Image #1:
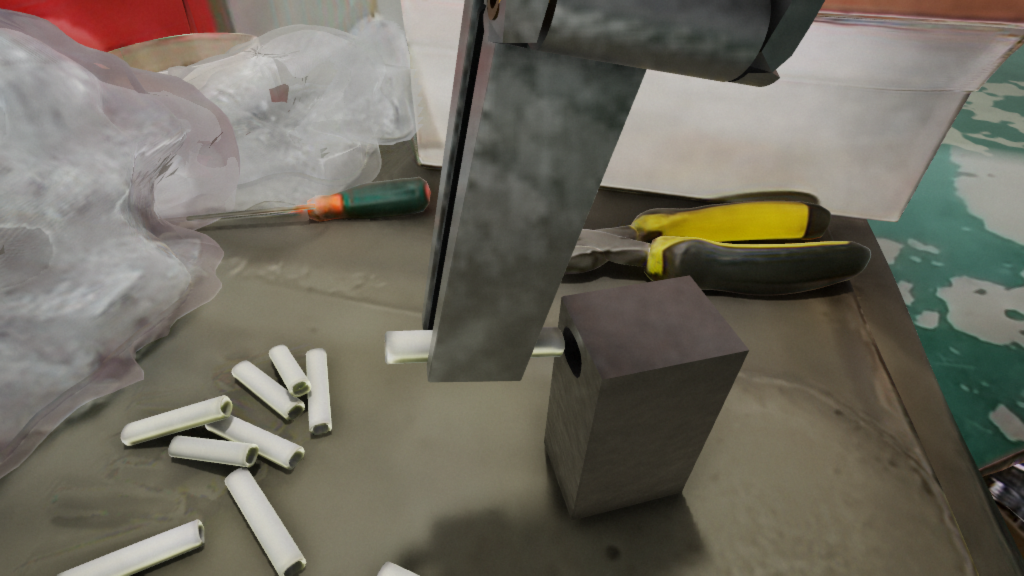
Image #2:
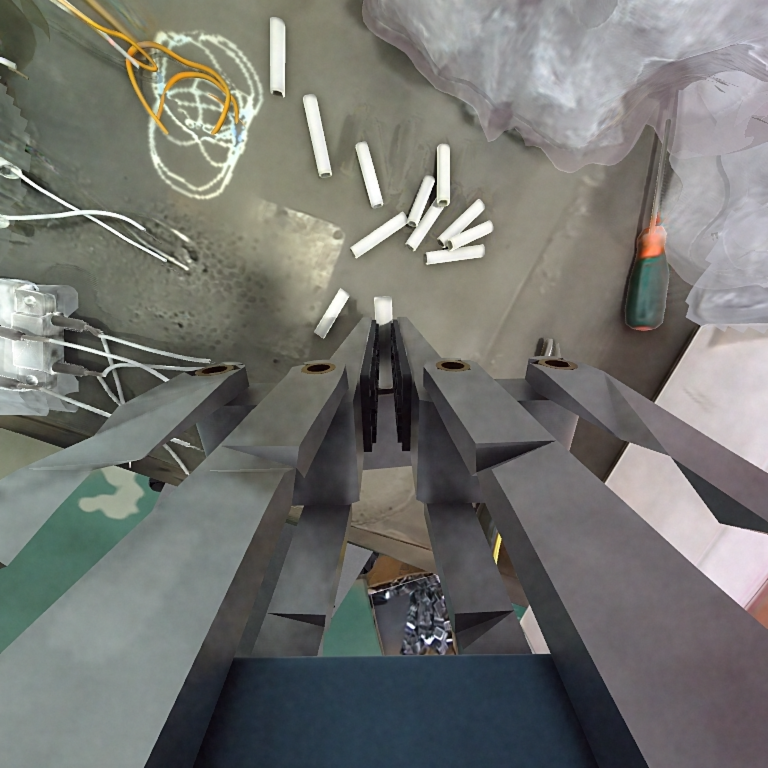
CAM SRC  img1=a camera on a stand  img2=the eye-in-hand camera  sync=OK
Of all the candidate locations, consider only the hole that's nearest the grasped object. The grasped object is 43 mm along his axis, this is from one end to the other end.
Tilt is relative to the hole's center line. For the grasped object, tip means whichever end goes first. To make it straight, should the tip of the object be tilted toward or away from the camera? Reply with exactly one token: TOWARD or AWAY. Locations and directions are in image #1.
TOWARD
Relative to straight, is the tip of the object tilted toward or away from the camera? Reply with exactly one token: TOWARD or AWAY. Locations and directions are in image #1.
AWAY
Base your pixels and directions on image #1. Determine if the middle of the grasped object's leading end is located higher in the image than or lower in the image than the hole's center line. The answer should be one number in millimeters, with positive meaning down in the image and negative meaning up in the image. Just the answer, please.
-3.1
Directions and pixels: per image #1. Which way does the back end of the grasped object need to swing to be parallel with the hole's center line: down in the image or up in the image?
down
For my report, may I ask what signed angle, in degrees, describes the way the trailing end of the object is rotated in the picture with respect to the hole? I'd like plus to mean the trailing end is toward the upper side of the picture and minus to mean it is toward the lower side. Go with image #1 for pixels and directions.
+7.6°
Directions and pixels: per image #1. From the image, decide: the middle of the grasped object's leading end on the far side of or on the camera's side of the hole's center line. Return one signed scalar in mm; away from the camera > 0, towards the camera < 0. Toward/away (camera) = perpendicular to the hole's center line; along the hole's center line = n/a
-2.9
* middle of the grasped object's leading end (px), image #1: (560, 341)
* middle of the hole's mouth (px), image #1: (571, 351)
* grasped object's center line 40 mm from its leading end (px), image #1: (396, 347)
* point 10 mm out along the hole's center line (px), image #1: (534, 358)
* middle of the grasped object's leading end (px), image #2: (386, 386)
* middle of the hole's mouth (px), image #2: (385, 391)
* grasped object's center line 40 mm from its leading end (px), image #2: (383, 302)
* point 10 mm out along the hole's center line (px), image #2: (383, 372)
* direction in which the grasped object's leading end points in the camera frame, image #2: [0.04, 0.94, 0.34]
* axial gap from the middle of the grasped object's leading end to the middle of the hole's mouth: 3.4 mm
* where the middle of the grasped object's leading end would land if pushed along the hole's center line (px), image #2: (386, 393)
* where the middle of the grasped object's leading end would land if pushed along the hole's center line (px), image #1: (572, 339)
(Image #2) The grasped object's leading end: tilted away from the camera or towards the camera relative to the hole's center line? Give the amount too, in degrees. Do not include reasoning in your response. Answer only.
away, 8.4 deg
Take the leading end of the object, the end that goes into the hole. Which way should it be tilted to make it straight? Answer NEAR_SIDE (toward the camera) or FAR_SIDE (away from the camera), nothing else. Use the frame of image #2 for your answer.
NEAR_SIDE
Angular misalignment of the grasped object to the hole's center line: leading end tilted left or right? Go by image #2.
left
